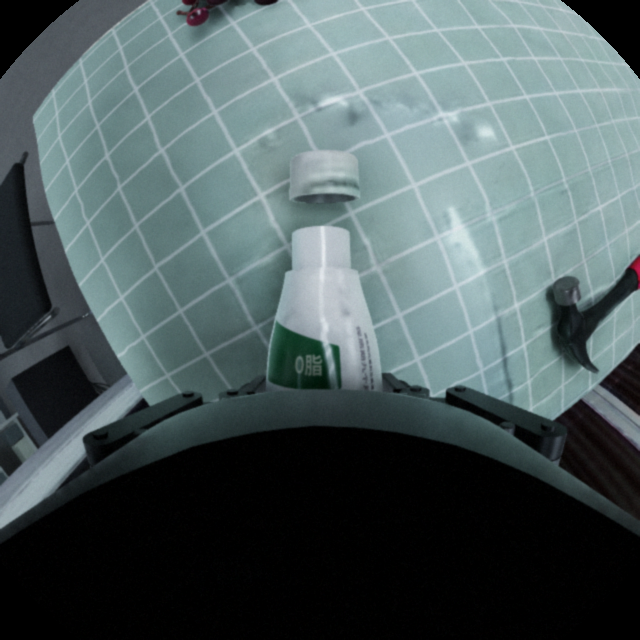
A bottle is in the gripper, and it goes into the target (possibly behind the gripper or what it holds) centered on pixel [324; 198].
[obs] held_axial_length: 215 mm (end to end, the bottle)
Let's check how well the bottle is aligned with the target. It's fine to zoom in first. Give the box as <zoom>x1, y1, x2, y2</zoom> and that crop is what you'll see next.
<zoom>130, 120, 470, 460</zoom>
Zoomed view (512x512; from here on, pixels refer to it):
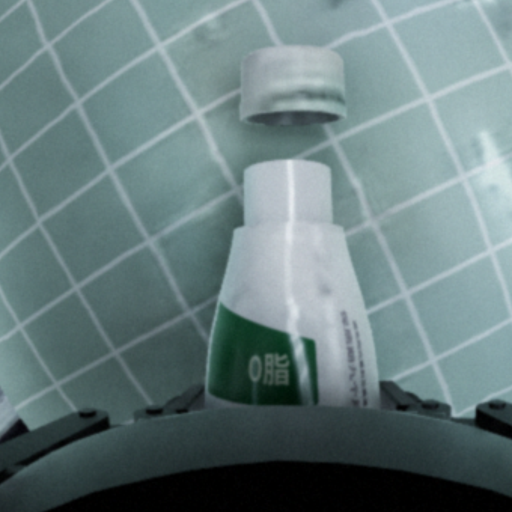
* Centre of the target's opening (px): [293, 118]
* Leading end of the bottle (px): [287, 171]
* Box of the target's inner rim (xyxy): [246, 110, 340, 125]
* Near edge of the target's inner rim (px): [293, 110]
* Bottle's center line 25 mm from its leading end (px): [288, 242]
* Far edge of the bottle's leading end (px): [287, 181]
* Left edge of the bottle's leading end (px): [244, 173]
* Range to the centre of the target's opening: 15.3 cm
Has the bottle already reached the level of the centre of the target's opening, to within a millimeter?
No
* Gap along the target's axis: 19.5 mm
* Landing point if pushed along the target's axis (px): [285, 117]
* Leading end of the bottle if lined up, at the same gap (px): [294, 171]
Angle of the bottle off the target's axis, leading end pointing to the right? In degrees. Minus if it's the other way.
-0.3
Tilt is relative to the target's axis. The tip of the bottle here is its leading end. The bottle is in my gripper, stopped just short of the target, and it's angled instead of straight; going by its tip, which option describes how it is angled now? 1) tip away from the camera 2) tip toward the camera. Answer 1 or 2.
1
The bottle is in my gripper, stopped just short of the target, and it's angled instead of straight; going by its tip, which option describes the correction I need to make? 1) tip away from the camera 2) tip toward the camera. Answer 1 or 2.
2
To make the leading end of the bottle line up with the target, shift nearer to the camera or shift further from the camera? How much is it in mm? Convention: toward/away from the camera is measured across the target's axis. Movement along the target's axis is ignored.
Can't tell exactly from this view: probably between 7.0 mm nearer and 9.0 mm further. I'd look again from closer, or from another side.
